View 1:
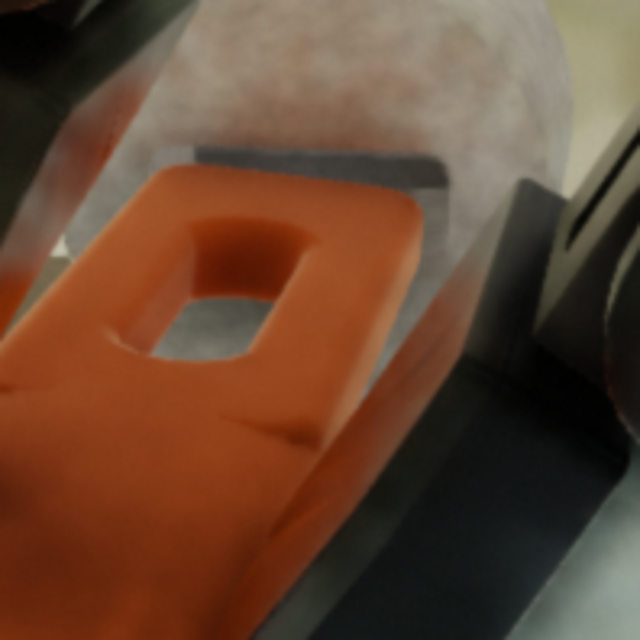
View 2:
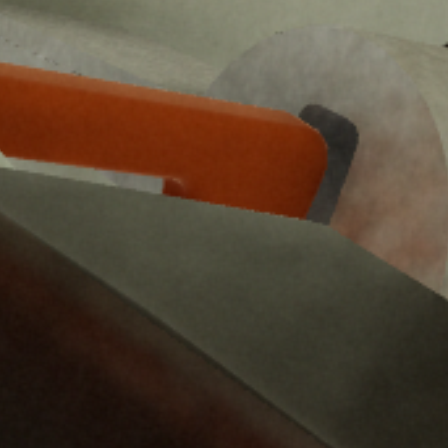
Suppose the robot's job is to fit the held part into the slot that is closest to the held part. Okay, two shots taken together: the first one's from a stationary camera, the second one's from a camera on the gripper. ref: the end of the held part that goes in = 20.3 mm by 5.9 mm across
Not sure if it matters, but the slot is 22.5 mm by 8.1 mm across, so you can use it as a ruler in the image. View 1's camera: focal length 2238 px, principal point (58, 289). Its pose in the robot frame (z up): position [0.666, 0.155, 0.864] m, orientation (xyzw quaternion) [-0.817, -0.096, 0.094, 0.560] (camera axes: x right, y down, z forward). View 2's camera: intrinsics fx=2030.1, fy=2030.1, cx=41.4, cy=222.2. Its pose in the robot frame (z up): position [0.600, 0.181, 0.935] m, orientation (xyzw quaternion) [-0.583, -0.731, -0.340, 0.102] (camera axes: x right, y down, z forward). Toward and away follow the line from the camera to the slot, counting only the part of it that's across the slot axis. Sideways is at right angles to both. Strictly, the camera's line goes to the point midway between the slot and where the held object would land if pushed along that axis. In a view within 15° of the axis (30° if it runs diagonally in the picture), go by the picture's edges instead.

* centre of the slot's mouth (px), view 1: (296, 200)
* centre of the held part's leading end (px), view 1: (291, 208)
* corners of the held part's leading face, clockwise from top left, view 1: (173, 154), (418, 185), (410, 262), (168, 230)
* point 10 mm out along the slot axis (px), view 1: (273, 246)
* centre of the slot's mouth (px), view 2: (292, 228)
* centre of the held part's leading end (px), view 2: (283, 224)
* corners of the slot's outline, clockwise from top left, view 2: (304, 97), (364, 127), (280, 359), (225, 323)
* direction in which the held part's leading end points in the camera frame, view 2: [0.75, 0.07, 0.65]
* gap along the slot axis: 1 mm
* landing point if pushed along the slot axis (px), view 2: (292, 225)
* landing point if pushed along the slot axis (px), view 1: (293, 203)
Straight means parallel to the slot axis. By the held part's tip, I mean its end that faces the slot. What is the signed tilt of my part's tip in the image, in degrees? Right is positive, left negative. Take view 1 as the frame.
2°
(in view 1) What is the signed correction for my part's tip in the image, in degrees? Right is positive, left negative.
-2°
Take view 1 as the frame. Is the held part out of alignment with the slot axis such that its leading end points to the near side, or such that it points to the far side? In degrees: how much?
far side, 3 degrees
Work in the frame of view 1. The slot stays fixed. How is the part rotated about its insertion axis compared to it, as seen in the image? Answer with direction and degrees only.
clockwise 5 degrees
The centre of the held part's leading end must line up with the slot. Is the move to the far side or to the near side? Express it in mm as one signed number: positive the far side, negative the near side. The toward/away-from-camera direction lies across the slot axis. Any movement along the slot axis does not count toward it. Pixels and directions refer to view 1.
0
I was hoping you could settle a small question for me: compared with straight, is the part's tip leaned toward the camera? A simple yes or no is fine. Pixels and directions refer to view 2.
No
